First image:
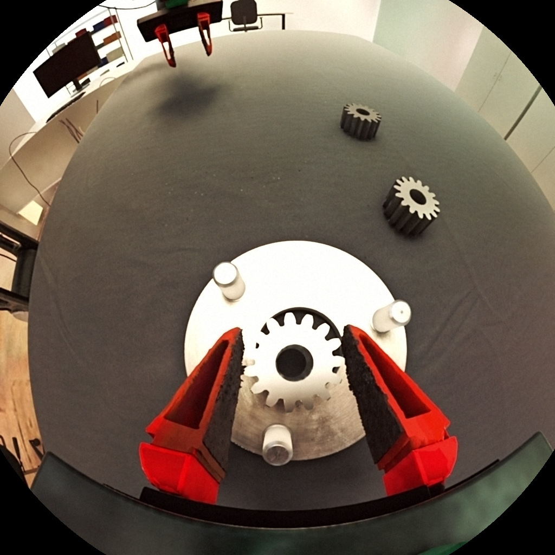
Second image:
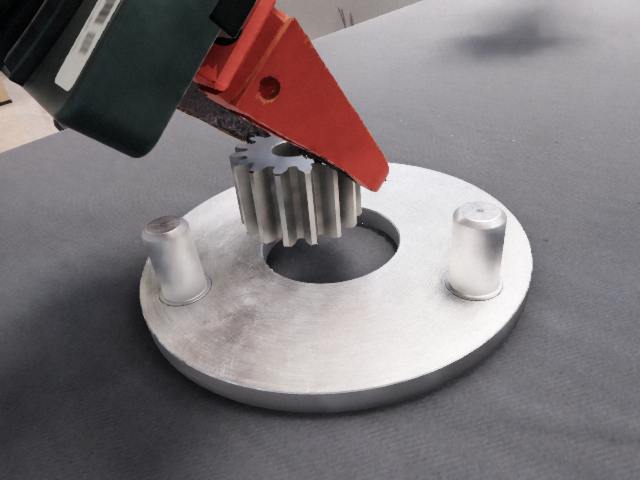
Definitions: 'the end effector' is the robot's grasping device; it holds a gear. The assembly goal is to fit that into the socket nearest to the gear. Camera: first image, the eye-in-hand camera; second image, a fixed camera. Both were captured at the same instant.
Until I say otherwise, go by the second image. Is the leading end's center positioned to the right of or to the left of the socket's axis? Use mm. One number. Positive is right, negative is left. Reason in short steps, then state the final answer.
Leading end at (301, 215), socket at (329, 239)
Gap along the axis ≈ 11.4 mm
Pushed straight in, it lands at (305, 241)
Its miss has a component of 24.4 px left
Scale that way ≈ 2.71 px/mm
Offset = 24.4 / 2.71 = 9.0 mm
Answer: -9.0
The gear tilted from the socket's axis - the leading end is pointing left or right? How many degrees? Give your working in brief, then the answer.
Leading end at (301, 215)
20 mm back along its center line: (295, 162)
If it were straight, that would be at (294, 163)
The difference has a component of 1.8 px right
At about 3.0 px/mm, that's 1.8 / 3.0 = 0.6 mm
Its back end leans asin(0.6 / 20) = 2° that way, so its leading end points left
Answer: 2 deg left
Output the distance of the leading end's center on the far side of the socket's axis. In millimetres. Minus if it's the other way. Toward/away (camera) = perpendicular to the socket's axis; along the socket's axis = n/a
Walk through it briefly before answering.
Leading end at (301, 215), socket at (329, 239)
Gap along the axis ≈ 11.4 mm
Pushed straight in, it lands at (305, 241)
Its miss has a component of 1.1 px to the far side
Scale that way ≈ 1.48 px/mm
Offset = 1.1 / 1.48 = 0.7 mm
Answer: 0.7
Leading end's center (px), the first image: (291, 362)
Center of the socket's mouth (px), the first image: (300, 349)
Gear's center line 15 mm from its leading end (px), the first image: (293, 362)
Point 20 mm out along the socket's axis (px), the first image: (304, 348)
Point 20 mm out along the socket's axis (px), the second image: (324, 191)
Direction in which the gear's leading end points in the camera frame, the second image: [0.08, 0.85, 0.52]
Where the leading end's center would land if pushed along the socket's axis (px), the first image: (290, 362)
